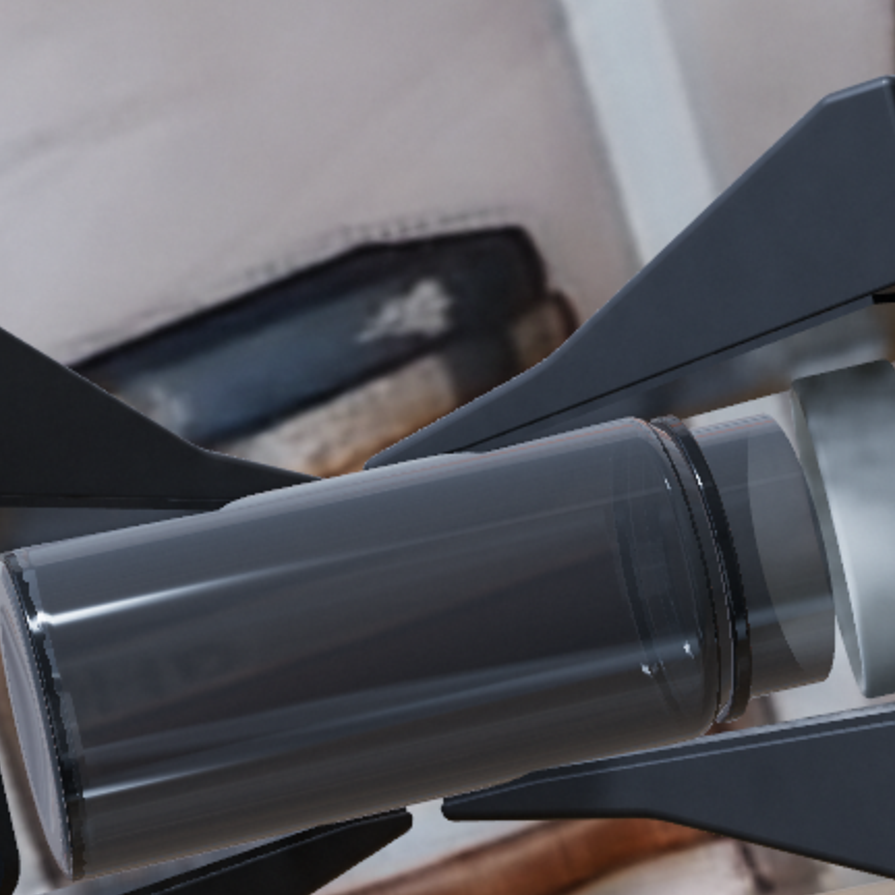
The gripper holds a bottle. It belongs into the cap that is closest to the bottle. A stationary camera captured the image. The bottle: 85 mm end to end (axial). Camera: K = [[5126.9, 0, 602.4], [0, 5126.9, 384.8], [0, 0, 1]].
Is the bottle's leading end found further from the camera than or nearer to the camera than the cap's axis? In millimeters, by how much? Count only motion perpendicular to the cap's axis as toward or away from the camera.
Unclear from this view: probably between 0 mm and 15 mm further. A closer look or another angle would help.

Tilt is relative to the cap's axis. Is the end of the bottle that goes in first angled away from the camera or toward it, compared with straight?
away
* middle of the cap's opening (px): (827, 540)
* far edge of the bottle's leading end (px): (759, 554)
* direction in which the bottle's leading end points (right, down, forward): [0.96, -0.21, 0.21]
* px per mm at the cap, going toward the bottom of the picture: 9.2
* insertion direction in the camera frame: [0.97, -0.22, 0.03]
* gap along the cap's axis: 4 mm
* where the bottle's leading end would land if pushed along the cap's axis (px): (823, 540)
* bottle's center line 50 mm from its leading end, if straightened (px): (345, 650)
